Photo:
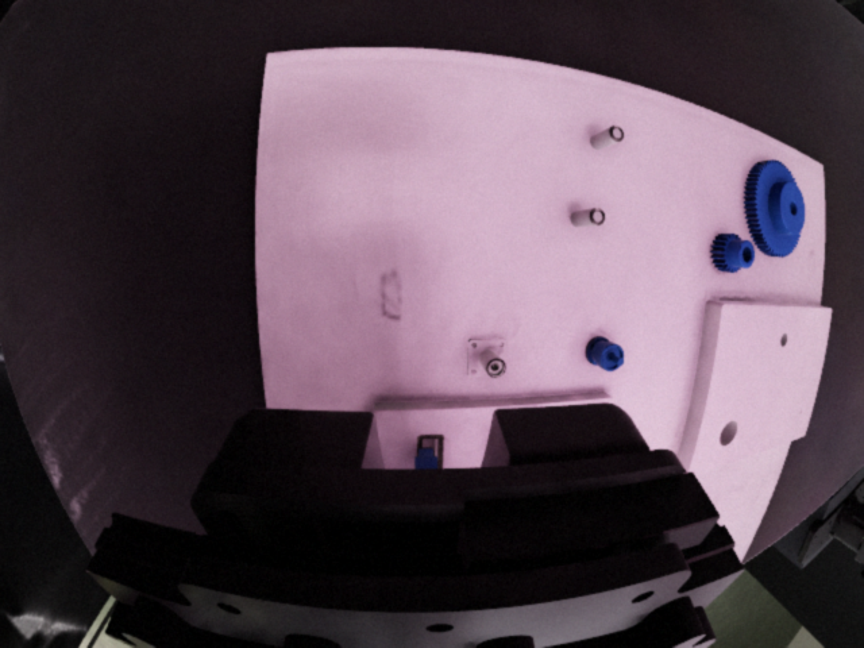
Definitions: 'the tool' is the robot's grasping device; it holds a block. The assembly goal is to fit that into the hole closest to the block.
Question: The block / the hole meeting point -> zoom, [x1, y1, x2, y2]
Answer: [340, 380, 480, 520]
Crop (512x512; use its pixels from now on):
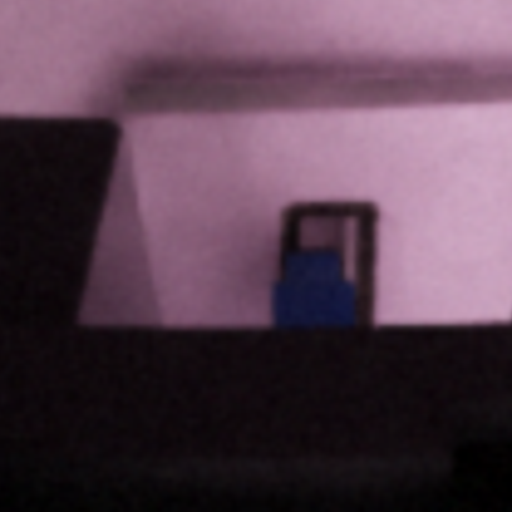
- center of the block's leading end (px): (314, 311)
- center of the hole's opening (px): (327, 284)
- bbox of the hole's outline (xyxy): [297, 215, 358, 349]
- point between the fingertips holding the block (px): (312, 371)
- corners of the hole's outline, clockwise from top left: (298, 218), (358, 215), (355, 346), (297, 349)
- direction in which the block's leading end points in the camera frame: [-0.03, -0.19, 0.98]
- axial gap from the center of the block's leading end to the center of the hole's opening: 2.4 mm
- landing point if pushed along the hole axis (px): (312, 301)
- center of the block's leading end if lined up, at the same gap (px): (329, 294)
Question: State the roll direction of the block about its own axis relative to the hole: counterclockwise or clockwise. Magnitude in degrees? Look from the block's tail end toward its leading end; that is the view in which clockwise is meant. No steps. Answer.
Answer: counterclockwise, 3°
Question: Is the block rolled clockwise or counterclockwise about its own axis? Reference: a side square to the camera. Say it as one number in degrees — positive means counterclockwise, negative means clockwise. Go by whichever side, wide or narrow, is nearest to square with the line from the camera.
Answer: 1
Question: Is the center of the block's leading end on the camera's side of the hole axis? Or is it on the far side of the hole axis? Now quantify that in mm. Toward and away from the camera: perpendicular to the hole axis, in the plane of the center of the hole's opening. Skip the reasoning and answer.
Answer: far side, 2.1 mm
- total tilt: 5°
